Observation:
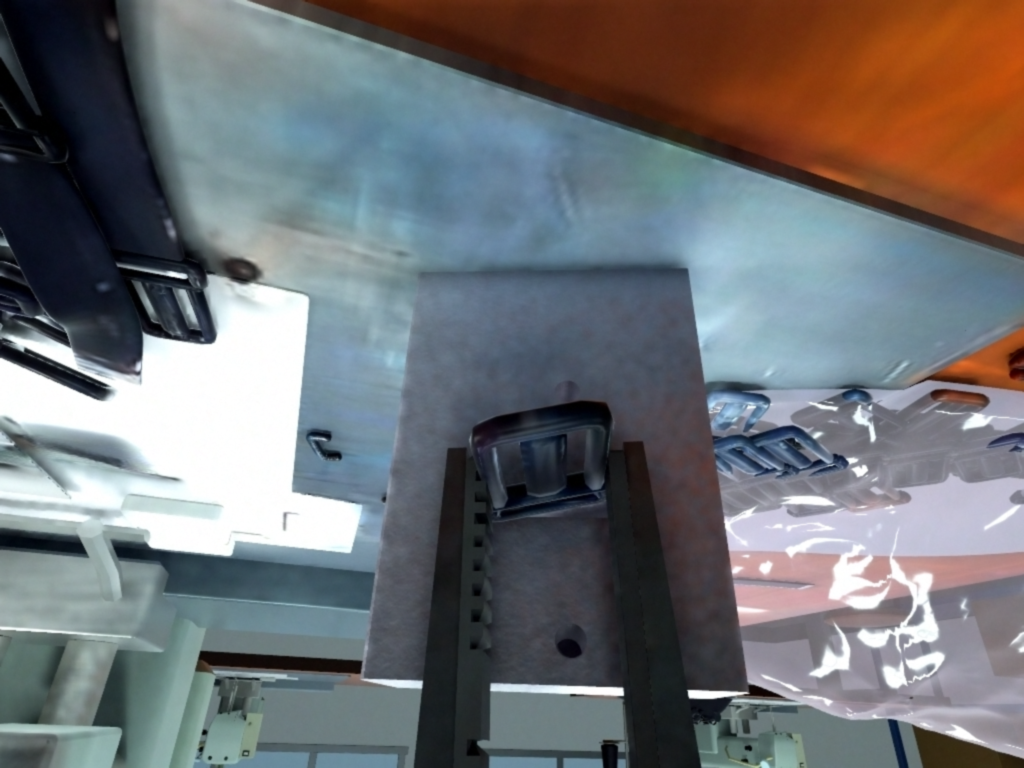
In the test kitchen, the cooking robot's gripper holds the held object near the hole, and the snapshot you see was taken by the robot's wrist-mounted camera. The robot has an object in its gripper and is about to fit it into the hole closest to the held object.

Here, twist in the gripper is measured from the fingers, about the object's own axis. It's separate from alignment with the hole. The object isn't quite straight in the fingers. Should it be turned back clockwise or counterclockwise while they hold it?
It should be turned back clockwise, 9 degrees.

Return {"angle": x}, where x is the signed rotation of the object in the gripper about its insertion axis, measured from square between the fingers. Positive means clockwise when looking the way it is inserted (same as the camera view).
{"angle": -9}

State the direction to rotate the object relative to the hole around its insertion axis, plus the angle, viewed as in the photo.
clockwise, 12°

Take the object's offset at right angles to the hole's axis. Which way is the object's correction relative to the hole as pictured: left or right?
Right

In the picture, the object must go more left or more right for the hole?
More right

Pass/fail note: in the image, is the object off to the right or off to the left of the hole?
Off to the left

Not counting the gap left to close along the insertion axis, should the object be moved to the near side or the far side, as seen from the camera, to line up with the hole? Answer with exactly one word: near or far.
far

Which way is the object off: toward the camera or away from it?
Toward the camera, 2.0 mm.

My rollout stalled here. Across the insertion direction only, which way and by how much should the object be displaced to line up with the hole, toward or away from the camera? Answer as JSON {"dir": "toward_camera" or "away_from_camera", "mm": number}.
{"dir": "away_from_camera", "mm": 2.0}
